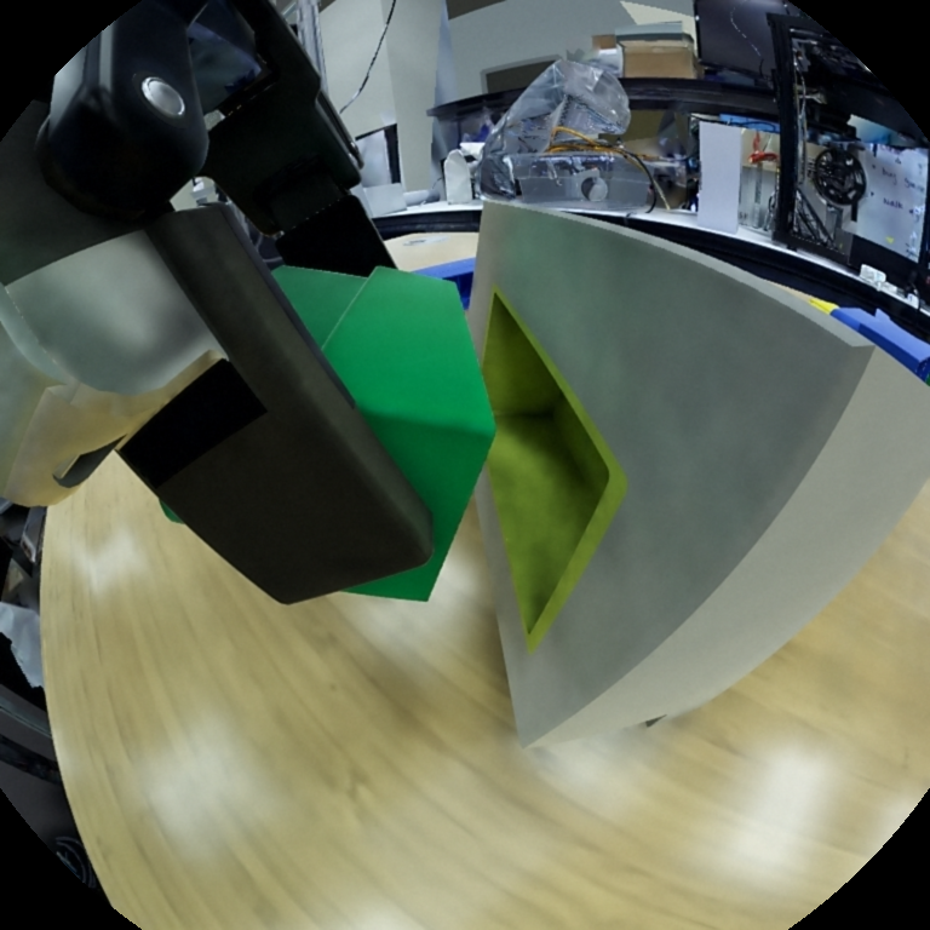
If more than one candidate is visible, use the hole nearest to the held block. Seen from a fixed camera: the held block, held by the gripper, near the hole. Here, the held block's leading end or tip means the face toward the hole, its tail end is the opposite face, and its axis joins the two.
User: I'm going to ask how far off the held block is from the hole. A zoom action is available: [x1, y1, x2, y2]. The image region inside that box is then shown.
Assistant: [210, 190, 790, 770]
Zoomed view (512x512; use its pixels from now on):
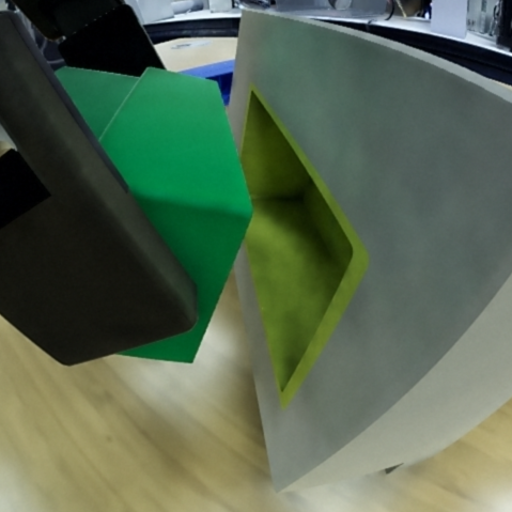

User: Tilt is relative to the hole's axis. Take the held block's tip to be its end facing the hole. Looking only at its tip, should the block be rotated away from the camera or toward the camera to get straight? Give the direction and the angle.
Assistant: Toward the camera, 4°

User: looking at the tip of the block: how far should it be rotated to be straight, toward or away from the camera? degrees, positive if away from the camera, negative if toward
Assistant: -4°

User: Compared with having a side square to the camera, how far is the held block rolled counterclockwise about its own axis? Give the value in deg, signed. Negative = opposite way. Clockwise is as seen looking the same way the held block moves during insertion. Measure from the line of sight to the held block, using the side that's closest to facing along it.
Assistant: -29

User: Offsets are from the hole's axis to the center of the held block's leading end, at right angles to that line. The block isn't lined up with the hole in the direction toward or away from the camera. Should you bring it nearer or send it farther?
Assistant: Farther

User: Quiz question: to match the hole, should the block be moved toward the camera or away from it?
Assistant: Away from it

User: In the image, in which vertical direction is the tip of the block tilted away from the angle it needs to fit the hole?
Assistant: Down

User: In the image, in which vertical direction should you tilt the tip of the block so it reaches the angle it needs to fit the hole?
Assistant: Up

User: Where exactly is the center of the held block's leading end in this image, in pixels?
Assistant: (206, 187)

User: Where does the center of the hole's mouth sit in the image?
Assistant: (266, 210)

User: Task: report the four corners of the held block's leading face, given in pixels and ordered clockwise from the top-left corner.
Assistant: (217, 80), (255, 212), (192, 366), (190, 179)

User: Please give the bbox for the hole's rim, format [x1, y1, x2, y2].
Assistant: [234, 89, 355, 394]

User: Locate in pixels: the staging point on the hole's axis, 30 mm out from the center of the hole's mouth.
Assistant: (124, 205)

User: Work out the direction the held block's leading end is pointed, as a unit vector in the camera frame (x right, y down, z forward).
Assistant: [0.96, 0.16, 0.24]

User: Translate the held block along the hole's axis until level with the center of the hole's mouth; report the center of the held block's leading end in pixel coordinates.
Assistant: (269, 190)

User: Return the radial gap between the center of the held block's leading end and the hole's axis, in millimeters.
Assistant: 4.5
